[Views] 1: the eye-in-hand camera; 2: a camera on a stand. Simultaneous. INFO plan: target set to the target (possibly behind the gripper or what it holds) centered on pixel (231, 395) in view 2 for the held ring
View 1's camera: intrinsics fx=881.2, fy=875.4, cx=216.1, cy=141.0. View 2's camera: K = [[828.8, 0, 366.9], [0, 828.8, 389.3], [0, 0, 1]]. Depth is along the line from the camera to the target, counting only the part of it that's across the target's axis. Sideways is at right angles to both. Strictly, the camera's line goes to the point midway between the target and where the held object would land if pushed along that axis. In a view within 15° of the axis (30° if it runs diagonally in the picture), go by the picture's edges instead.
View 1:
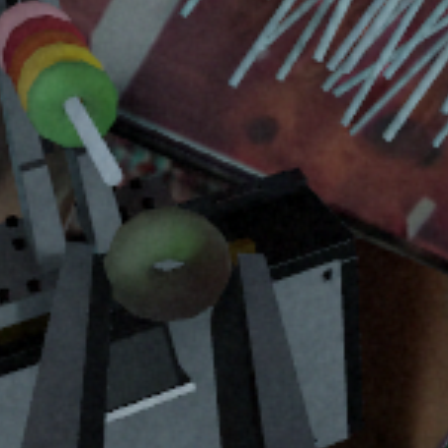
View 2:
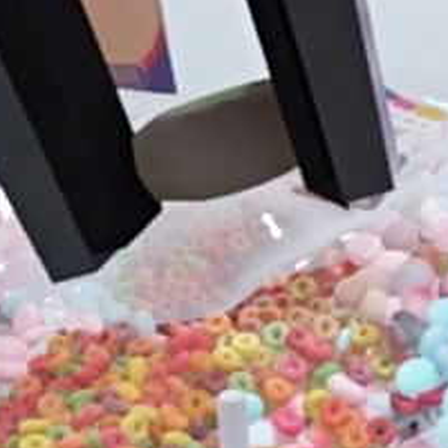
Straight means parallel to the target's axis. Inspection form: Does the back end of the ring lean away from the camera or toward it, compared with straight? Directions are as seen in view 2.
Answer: The back end leans 2° toward the camera.
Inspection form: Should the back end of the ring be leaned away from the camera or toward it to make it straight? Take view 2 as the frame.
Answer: The back end should be leaned 2° away from the camera.
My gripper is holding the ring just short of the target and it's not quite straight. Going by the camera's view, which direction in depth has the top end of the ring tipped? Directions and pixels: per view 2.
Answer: Toward the camera
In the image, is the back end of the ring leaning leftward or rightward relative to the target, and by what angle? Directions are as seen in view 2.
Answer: Leftward, 17°
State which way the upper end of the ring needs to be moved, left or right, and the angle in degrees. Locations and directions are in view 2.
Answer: Right, 17 degrees
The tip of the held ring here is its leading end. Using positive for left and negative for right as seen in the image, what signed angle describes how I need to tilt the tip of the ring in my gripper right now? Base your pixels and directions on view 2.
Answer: 17°
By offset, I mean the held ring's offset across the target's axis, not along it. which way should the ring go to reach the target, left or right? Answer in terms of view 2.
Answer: left
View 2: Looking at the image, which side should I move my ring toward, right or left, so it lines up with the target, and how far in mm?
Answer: Left, 2.2 mm
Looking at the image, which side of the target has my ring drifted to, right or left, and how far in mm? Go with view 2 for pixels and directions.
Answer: Right, 2.2 mm
